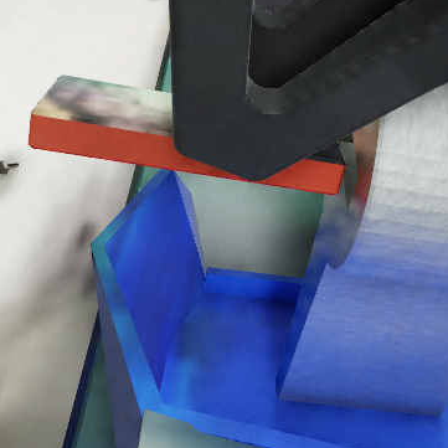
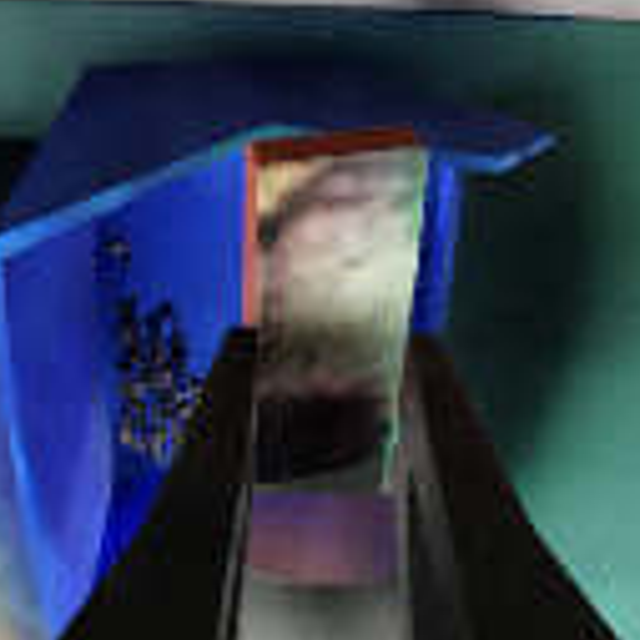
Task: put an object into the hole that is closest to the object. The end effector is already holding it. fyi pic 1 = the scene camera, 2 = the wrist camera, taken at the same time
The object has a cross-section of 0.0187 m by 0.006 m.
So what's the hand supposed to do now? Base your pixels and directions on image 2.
Turn the object 15 deg clockwise, as seen from its rear end. Then guide it straight in.
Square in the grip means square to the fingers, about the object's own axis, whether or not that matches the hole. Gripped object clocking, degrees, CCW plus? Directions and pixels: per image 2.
+17°
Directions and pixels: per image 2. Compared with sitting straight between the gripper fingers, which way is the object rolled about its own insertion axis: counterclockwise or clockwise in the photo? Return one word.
counterclockwise
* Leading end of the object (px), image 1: [335, 156]
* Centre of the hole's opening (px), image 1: [348, 157]
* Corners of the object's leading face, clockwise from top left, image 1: [332, 120], [348, 163], [339, 197], [324, 151]
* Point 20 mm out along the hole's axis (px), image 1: [230, 138]
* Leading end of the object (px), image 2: [317, 460]
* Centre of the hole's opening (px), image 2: [317, 473]
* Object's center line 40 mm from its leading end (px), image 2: [334, 200]
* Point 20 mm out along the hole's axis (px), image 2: [328, 355]
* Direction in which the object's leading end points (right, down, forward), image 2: [-0.05, 0.87, 0.49]
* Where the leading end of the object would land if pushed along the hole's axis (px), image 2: [316, 472]
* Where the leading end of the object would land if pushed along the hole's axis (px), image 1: [347, 158]
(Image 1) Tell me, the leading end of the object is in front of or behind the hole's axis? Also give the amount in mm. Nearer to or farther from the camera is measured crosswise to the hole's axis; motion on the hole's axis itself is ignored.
Behind, 0.1 mm
